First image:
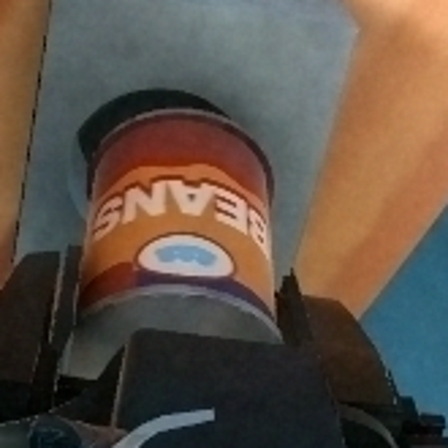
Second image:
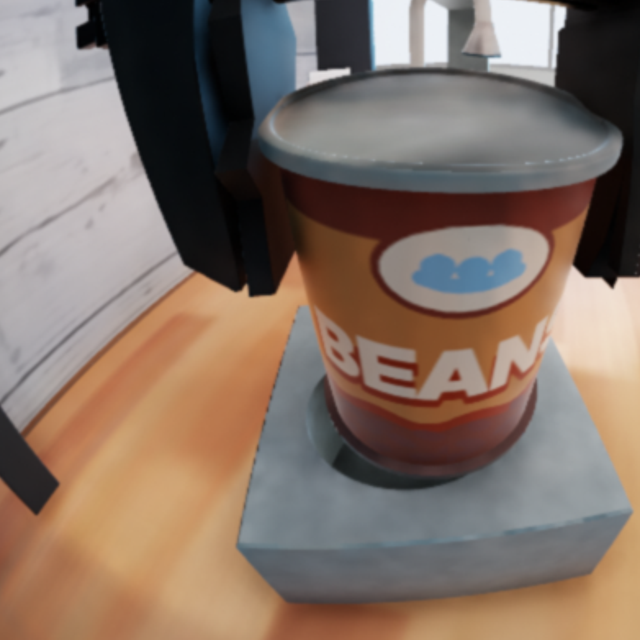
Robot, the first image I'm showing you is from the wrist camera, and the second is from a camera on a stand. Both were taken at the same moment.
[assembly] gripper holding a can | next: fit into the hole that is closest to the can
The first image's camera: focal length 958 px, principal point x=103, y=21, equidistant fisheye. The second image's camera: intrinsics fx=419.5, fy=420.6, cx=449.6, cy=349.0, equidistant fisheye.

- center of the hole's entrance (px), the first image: x=159, y=175
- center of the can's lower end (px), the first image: x=180, y=185
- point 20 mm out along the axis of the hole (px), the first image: x=157, y=215
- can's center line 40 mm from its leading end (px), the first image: x=175, y=306
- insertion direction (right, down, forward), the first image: [0.08, -0.31, 0.95]
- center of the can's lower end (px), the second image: x=431, y=381
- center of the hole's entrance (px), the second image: x=408, y=402
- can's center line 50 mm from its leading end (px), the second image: x=438, y=152
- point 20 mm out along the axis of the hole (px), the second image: x=402, y=326
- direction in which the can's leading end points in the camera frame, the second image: [-0.05, 0.66, 0.75]
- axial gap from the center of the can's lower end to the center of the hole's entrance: 4.9 mm
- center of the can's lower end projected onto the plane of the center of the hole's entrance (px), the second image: x=431, y=397
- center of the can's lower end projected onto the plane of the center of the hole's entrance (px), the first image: x=180, y=176
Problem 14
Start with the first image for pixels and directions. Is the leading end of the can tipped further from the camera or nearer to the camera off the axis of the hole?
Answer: nearer
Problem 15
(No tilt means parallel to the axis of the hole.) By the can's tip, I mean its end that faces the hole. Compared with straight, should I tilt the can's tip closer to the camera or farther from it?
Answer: Farther from the camera.
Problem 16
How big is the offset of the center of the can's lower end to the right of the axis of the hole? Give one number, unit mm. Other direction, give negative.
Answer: 5.1
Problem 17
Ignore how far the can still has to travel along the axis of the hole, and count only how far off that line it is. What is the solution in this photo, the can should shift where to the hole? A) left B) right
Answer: A
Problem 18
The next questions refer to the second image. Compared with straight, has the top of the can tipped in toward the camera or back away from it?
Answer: It has tipped 11.5 degrees in toward the camera.
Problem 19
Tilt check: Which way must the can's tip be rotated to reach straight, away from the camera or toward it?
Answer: The tip must be rotated 11.5° toward the camera.
